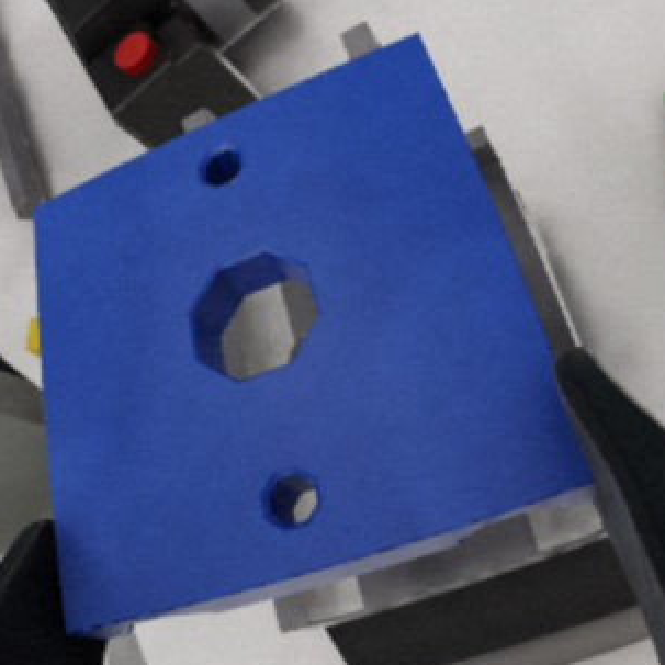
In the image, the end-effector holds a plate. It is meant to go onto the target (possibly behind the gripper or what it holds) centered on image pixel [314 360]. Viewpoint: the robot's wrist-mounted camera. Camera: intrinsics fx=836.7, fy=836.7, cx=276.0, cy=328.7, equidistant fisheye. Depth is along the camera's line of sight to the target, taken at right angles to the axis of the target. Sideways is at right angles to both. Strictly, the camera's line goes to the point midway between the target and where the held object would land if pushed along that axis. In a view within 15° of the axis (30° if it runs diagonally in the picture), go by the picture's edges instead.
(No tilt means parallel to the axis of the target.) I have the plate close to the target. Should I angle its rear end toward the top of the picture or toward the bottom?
Bottom
